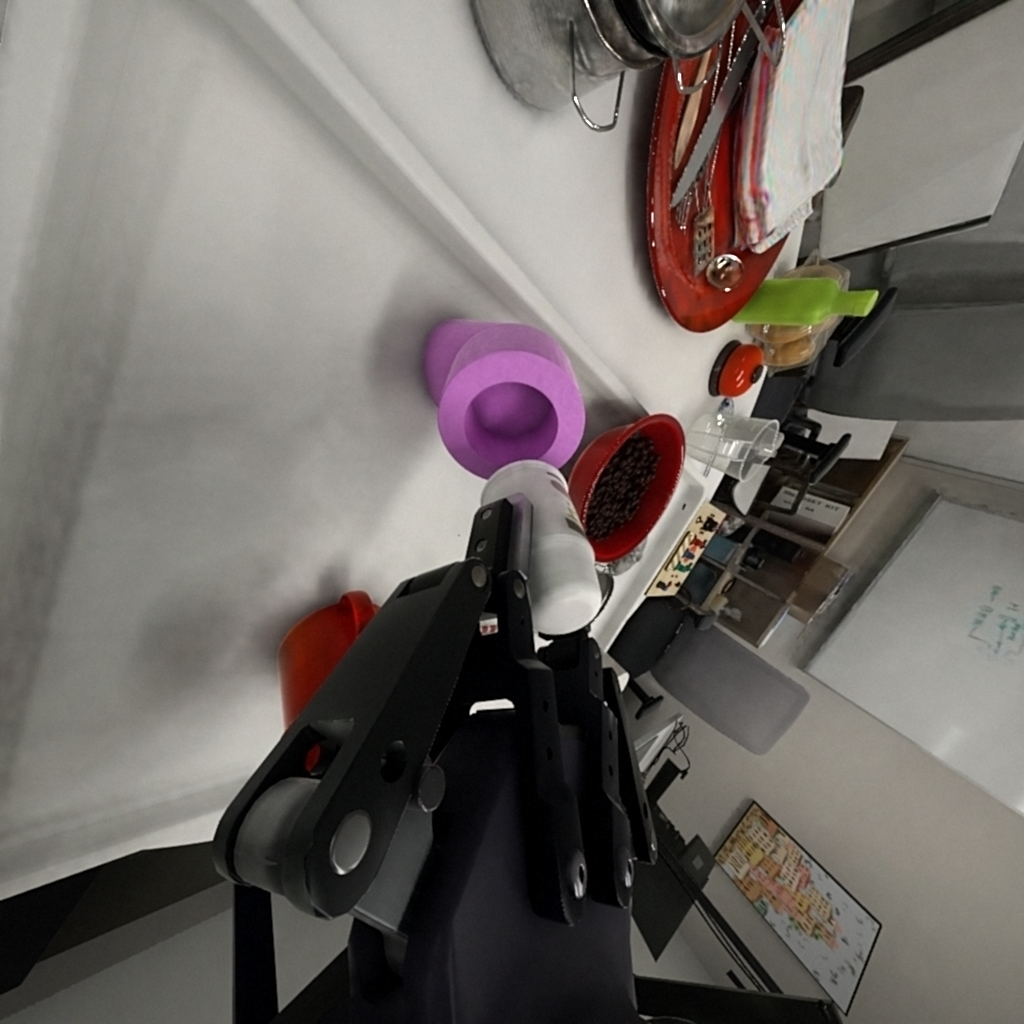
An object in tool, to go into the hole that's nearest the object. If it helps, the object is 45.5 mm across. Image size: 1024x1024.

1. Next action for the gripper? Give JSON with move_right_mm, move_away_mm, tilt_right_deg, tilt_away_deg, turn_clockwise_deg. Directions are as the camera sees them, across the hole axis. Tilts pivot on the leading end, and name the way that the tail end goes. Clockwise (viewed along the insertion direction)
{"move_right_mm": -6.2, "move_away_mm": -29.5, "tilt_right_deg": -11, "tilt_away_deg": 7, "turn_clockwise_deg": 0}
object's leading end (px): [524, 498]
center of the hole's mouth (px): [511, 428]
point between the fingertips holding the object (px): [537, 532]
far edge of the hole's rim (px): [511, 466]
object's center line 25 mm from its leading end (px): [535, 530]
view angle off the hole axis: 30.3 degrees
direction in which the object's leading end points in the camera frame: [-0.18, -0.60, 0.78]
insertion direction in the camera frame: [0.01, -0.70, 0.71]
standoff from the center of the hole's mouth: 19 mm
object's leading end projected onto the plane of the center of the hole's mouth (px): [523, 475]
